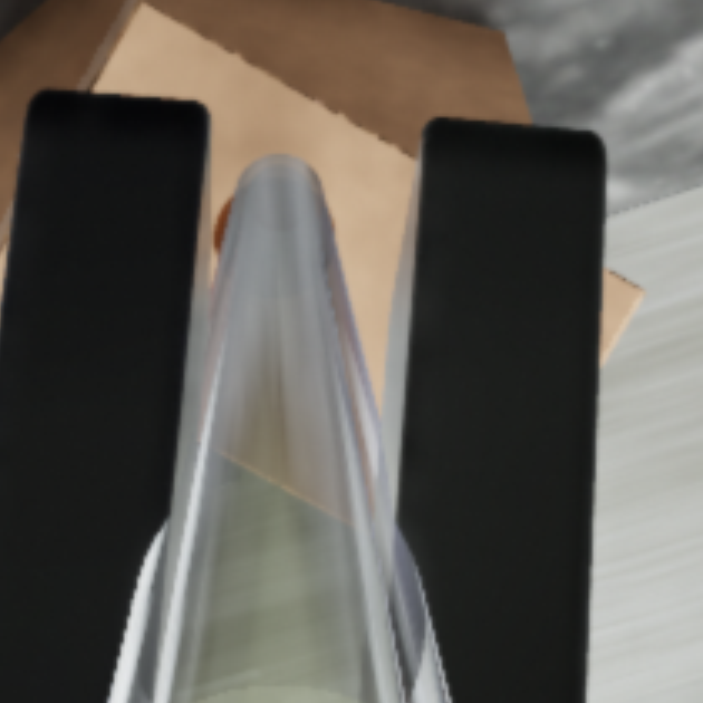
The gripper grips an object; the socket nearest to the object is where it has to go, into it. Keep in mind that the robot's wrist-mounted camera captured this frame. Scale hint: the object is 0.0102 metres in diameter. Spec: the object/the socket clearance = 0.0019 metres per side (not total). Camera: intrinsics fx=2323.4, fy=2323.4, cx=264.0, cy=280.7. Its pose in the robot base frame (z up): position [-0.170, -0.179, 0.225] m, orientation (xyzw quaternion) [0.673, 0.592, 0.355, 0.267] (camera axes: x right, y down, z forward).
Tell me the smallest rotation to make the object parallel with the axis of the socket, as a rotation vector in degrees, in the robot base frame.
[-3, 2, -3]
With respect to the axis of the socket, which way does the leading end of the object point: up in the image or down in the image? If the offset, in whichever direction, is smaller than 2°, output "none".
none
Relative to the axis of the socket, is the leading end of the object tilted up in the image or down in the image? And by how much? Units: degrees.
down, 1°
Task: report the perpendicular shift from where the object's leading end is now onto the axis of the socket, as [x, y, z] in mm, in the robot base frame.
[3.2, -1.1, 3.2]
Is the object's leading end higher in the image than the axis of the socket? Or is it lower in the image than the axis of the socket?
higher
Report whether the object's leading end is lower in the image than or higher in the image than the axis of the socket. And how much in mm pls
higher, 4.6 mm
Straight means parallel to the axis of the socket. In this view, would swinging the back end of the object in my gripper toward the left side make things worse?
Yes
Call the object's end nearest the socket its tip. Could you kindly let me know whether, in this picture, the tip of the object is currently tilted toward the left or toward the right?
The tip is tilted toward the right.
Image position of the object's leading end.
(279,198)
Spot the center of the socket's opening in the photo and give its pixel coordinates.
(275,238)
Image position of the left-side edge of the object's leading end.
(234,198)
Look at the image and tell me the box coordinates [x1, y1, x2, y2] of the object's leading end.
[234, 153, 324, 242]
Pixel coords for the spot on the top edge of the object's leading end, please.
(279,153)
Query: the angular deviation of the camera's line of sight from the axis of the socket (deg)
8°
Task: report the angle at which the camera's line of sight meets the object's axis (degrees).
5°
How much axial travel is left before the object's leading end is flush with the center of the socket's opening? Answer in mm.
Unclear from nearly end-on: roughly 0 to 22 mm. A side view would settle it.
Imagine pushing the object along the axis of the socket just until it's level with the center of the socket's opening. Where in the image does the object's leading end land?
(278,197)
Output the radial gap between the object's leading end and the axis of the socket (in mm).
4.7 mm
